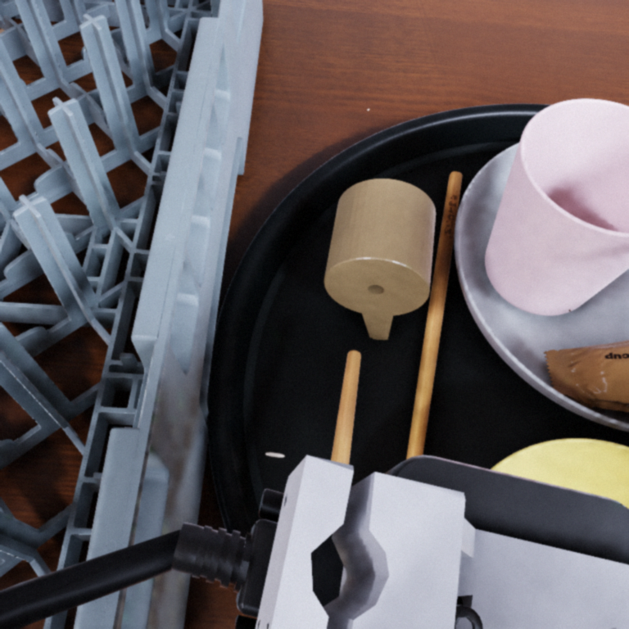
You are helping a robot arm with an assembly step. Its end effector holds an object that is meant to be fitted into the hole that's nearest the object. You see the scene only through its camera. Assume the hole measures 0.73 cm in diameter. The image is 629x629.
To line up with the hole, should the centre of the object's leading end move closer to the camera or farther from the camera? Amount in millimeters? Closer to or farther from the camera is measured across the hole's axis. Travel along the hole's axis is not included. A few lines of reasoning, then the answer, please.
Leading end at (354, 352), hole at (375, 289)
Gap along the axis ≈ 33.0 mm
Pushed straight in, it lands at (364, 285)
Its miss has a component of 2.9 px closer to the camera
Scale that way ≈ 1.24 px/mm
Offset = 2.9 / 1.24 = 2.3 mm
Answer: Farther, 2.3 mm

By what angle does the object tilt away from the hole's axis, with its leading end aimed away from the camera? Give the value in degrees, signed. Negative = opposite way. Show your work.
Leading end at (354, 352)
30 mm back along its center line: (345, 418)
If it were straight, that would be at (344, 422)
The difference has a component of 3.5 px closer to the camera
At about 0.91 px/mm, that's 3.5 / 0.91 = 3.8 mm
Its tail end leans asin(3.8 / 30) = 7° that way, so its leading end points farther from the camera
Answer: 7

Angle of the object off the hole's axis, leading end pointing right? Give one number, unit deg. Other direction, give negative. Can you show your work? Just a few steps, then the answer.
Leading end at (354, 352)
30 mm back along its center line: (345, 418)
If it were straight, that would be at (344, 422)
The difference has a component of 0.7 px right
At about 2.63 px/mm, that's 0.7 / 2.63 = 0.3 mm
Its tail end leans asin(0.3 / 30) = 1° that way, so its leading end points left
Answer: -1
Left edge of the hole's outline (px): (367, 288)
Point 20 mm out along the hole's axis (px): (370, 329)
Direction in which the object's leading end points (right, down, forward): [0.15, -0.79, 0.60]
